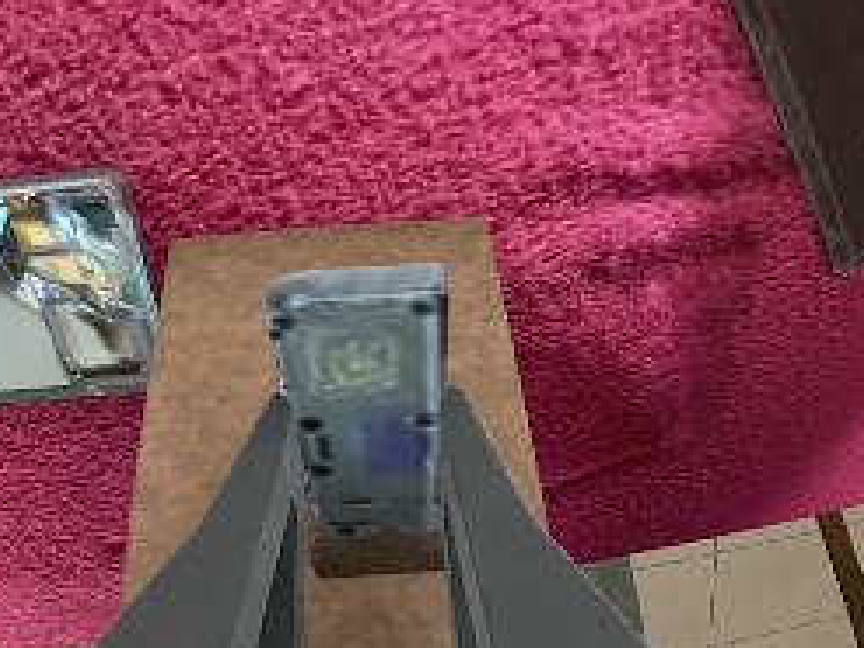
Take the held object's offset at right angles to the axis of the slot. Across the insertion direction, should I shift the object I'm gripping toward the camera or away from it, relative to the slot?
I should shift it toward the camera.

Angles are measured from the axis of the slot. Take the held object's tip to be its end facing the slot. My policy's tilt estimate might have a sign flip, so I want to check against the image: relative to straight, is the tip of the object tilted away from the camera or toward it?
The tip is tilted away from the camera.

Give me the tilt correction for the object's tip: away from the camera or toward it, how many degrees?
Toward the camera, 8°
